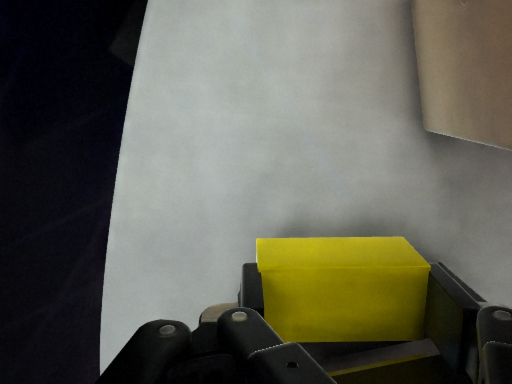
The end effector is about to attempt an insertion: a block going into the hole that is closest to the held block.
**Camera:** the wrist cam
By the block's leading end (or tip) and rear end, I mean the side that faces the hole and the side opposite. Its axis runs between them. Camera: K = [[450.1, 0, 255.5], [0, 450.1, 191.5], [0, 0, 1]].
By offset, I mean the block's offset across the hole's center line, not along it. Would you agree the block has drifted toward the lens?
No
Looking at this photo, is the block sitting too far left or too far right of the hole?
It's sitting too far left.
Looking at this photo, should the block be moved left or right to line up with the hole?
It should be moved right.
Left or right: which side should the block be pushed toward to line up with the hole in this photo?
right
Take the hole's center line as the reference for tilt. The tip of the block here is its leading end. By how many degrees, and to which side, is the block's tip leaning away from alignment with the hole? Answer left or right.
11.5 degrees, left
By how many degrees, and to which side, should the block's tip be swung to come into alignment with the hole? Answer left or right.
11.5 degrees, right
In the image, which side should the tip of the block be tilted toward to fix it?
Right
